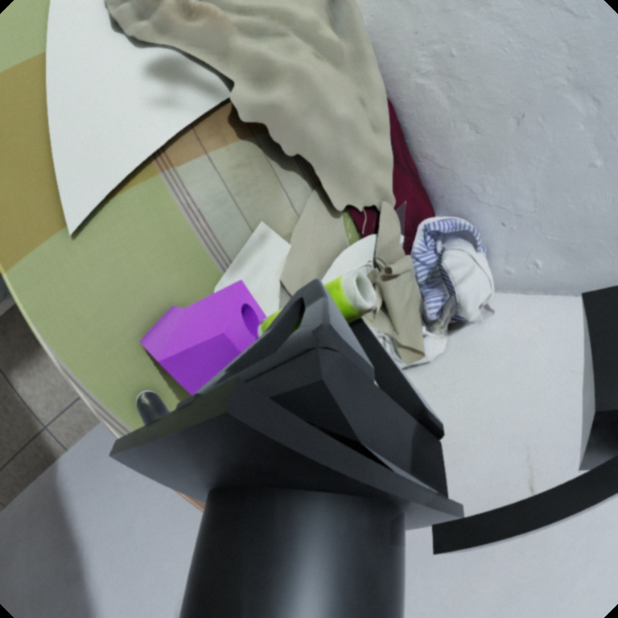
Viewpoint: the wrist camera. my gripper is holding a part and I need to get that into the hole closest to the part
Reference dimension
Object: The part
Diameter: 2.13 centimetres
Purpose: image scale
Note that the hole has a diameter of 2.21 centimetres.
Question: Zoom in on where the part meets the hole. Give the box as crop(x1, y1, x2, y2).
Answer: crop(180, 270, 360, 450)
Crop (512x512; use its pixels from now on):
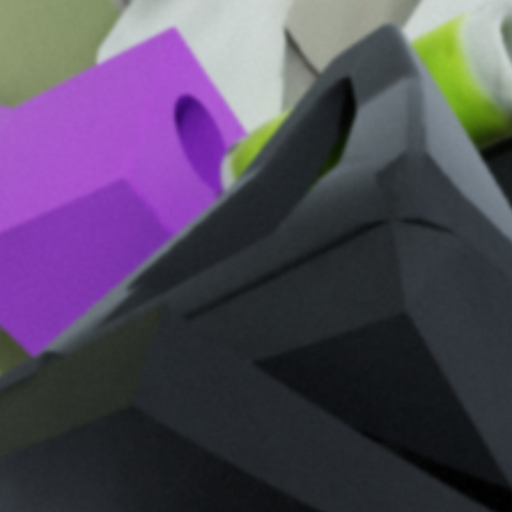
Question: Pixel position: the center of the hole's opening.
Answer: [203, 142]
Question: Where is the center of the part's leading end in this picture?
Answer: [257, 187]
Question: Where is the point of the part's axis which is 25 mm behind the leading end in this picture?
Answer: [346, 144]
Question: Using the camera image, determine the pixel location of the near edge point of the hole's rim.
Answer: [182, 149]
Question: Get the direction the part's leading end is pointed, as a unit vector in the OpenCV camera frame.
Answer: [-0.73, 0.37, 0.58]
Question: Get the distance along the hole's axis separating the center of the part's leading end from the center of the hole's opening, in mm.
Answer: 11
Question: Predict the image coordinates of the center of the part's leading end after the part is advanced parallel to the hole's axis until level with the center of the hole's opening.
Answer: [213, 205]
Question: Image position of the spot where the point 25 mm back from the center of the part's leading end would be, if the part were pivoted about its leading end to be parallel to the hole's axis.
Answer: [370, 141]
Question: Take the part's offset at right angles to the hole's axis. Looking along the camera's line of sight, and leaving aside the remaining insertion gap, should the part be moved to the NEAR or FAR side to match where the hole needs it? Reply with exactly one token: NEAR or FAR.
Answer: FAR
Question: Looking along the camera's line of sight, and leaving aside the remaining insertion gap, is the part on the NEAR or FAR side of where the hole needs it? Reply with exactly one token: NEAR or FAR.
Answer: NEAR
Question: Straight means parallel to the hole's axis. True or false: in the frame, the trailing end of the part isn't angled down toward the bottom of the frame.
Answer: True
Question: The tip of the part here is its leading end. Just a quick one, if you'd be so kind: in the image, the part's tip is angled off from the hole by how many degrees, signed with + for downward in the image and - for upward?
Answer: +4°
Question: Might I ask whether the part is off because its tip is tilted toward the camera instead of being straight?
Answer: No
